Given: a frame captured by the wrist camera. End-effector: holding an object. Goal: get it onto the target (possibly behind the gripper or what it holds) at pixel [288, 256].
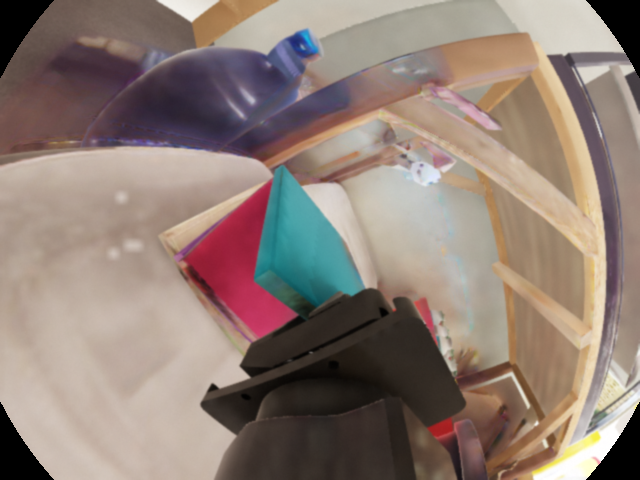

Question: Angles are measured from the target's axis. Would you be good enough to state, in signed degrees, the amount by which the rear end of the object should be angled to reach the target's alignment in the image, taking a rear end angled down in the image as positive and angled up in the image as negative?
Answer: +14°
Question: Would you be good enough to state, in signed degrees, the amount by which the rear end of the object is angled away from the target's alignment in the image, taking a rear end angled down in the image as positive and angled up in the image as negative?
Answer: -14°
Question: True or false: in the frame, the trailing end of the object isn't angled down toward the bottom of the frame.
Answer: True
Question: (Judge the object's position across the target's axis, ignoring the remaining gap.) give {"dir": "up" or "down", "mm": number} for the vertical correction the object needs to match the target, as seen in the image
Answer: {"dir": "up", "mm": 9.1}
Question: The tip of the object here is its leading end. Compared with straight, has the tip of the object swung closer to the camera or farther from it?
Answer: closer
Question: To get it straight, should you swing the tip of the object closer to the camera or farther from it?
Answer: farther
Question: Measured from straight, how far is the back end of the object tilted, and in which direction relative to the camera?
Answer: 6°, away from the camera
